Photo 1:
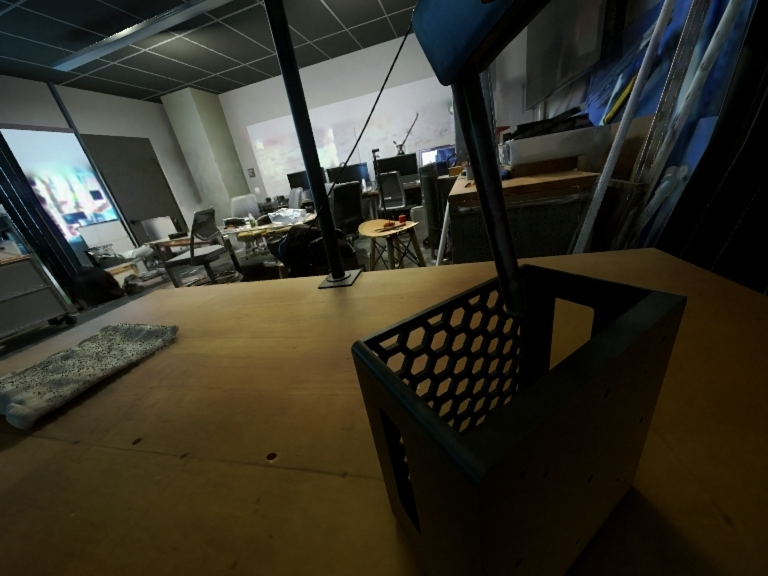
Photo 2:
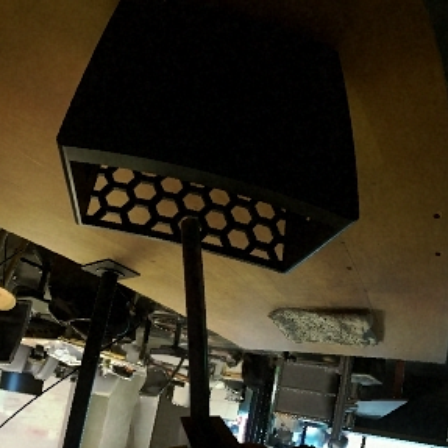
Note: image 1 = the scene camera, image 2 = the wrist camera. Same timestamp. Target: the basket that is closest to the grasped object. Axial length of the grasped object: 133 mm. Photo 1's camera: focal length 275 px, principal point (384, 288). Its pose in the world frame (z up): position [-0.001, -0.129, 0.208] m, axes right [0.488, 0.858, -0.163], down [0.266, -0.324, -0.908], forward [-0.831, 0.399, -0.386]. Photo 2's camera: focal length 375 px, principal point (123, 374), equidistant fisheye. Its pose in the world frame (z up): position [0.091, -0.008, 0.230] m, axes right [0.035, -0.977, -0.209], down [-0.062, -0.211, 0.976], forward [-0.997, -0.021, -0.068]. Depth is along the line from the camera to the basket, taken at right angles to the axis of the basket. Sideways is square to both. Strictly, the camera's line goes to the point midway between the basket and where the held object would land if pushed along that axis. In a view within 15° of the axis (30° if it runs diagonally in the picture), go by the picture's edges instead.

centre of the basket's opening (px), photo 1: (507, 316)
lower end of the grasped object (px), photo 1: (517, 311)
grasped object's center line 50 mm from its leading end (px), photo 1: (494, 210)
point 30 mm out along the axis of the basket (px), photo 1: (508, 256)
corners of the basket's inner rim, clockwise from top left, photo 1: (362, 342), (527, 265), (654, 291), (462, 438)
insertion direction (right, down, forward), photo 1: [0.16, 0.91, 0.39]
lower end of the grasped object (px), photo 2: (189, 220)
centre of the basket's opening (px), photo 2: (196, 220)
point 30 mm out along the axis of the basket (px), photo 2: (187, 273)
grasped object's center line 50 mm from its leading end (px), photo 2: (196, 319)
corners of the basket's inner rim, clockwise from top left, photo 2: (68, 160), (338, 228), (284, 271), (81, 223)
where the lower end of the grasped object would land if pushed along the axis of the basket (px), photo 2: (190, 216)
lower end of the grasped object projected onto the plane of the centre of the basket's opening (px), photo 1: (516, 315)

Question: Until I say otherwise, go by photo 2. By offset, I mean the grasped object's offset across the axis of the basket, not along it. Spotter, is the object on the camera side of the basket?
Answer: Yes

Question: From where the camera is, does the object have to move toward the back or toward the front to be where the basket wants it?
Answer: back

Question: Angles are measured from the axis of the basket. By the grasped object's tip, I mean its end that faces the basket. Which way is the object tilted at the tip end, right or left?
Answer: Left

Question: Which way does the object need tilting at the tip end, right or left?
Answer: Right

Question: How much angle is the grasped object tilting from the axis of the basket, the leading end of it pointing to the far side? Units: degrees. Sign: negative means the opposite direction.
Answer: -4

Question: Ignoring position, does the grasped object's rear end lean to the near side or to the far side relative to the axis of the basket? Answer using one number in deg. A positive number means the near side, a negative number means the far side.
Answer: -4
